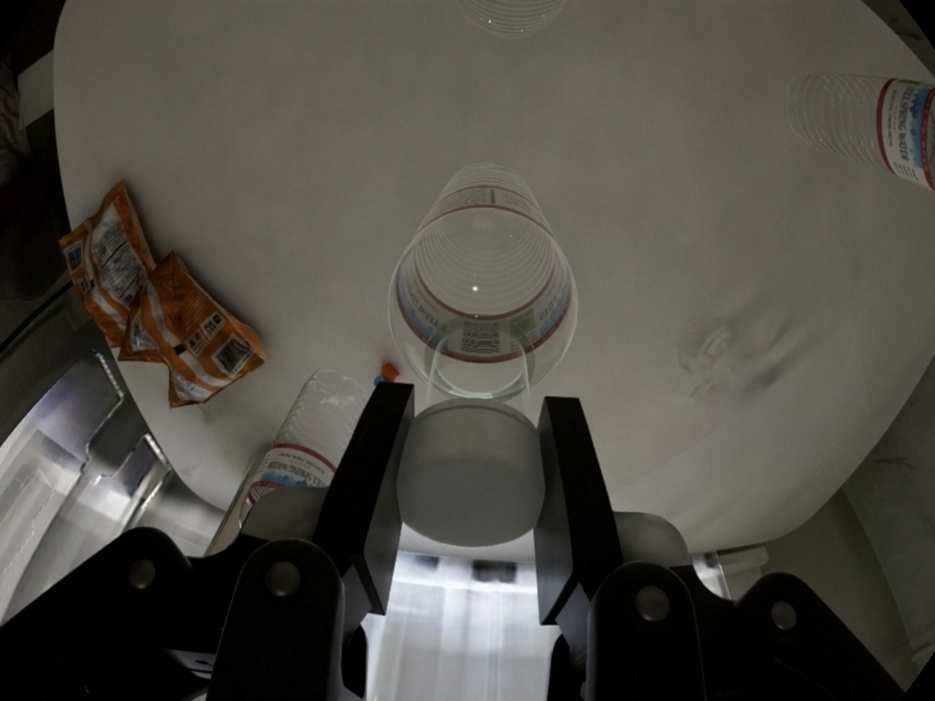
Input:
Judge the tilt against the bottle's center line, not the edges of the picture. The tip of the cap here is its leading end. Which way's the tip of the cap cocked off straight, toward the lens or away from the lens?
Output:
Away
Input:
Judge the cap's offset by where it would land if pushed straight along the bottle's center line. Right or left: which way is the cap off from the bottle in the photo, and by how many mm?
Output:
Left, 1 mm
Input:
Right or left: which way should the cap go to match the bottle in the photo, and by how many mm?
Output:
Right, 1 mm
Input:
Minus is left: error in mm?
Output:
-1 mm
